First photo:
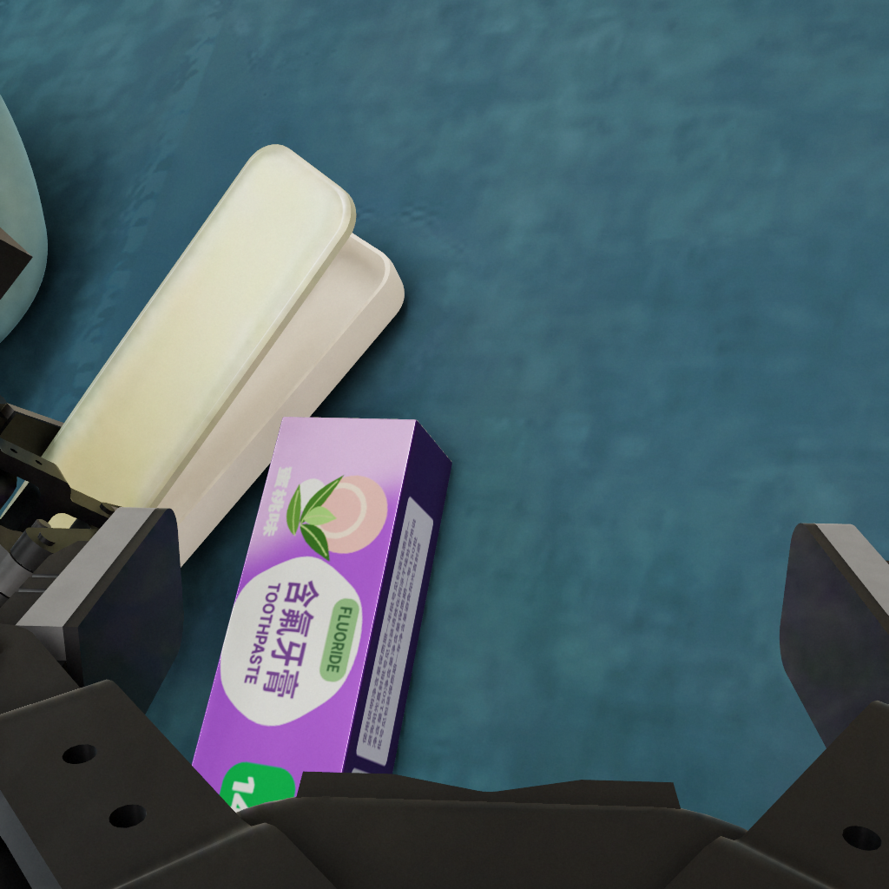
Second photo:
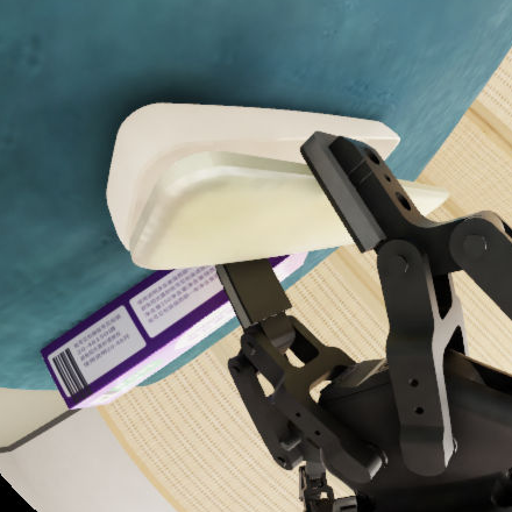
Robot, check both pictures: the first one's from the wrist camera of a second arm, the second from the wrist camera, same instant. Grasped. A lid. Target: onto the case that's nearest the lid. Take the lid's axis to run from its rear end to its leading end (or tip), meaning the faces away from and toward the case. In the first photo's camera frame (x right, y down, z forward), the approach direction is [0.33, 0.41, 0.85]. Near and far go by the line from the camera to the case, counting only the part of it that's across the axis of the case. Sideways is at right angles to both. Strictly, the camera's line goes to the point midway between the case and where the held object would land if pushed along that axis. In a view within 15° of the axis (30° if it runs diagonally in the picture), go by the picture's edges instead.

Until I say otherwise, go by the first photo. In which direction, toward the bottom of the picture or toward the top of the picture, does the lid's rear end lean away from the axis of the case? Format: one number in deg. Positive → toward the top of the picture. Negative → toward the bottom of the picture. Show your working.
Leading end at (166,391)
10 mm back along its center line: (150,385)
If it were straight, that would be at (151,378)
The difference has a component of 6.0 px toward the bottom of the picture
At about 2.75 px/mm, that's 6.0 / 2.75 = 2.2 mm
Its rear end leans asin(2.2 / 10) = 13° that way, so its leading end points toward the top of the picture
=> -13
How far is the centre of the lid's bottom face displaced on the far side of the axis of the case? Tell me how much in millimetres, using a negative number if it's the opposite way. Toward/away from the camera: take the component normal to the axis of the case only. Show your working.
The first photo: leading end at (166,391), case at (204,420)
The second photo: leading end at (352,211), case at (316,173)
Let g be the gap along the axis, d the offset away from the first photo's camera, and s the offset downward in the first photo
s ≈ 0.2 mm
In the first photo it looks 17.8 mm out along the axis: 0.67 g + 0.74 d = 17.8
In the second photo it looks 24.9 mm out along the axis: 0.94 g - 0.16 d - 0.29 s = 24.9
Solving: g = 26.6 mm, d = 0.0 mm
=> 0.0
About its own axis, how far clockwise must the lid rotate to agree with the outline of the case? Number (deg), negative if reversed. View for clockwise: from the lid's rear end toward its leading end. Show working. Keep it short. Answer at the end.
Across its leading end, its midline runs from (19,598) to (321,173)
Matched to the case, that would run from (26,606) to (312,166)
So it's rolled about 3° clockwise
=> -3
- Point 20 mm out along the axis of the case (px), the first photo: (176,398)
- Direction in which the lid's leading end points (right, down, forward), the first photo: [0.36, 0.16, 0.92]
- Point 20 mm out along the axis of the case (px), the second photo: (343,202)
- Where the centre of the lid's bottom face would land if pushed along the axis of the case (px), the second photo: (316,173)
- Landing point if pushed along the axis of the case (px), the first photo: (203,421)
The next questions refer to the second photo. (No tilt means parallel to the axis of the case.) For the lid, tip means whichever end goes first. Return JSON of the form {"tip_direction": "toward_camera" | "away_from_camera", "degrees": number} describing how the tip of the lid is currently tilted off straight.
{"tip_direction": "away_from_camera", "degrees": 7}
